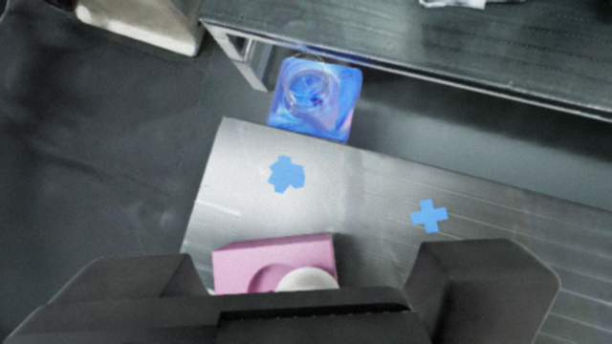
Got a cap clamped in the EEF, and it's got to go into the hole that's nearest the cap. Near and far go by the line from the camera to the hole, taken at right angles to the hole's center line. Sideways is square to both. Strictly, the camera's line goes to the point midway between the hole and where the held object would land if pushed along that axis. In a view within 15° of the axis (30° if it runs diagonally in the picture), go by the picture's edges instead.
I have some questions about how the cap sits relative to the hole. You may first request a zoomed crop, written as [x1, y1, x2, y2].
[230, 144, 430, 344]
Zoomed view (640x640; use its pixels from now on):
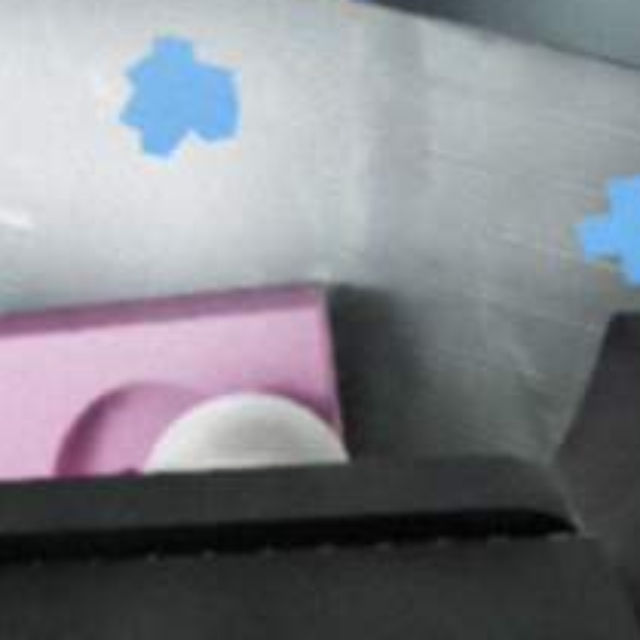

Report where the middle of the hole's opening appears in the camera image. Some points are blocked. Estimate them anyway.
[156, 490]

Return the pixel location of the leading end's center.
[248, 495]

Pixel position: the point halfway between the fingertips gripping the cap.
[240, 482]

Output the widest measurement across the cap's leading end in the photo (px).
214 px

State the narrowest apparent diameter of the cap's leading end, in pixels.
205 px

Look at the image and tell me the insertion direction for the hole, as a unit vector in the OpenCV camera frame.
[0.11, 0.08, 0.99]

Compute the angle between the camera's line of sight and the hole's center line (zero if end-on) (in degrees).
24 deg

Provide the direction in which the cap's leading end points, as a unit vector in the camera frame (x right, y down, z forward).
[-0.02, -0.06, 1.00]

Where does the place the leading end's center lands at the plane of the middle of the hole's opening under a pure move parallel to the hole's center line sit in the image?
[250, 486]

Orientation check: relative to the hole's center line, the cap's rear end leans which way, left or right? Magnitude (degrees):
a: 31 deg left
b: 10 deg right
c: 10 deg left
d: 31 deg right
b

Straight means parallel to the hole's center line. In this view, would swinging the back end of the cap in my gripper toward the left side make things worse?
No

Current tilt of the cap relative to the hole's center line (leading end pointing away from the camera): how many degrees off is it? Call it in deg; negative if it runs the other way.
-5

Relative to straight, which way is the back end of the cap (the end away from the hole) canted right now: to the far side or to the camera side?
Far side

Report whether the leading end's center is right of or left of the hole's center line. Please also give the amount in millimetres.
right, 17 mm

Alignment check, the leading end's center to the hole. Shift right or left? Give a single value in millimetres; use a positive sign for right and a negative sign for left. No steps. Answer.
-17

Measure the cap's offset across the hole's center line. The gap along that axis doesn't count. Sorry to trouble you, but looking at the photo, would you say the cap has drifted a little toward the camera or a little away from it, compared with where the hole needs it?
toward
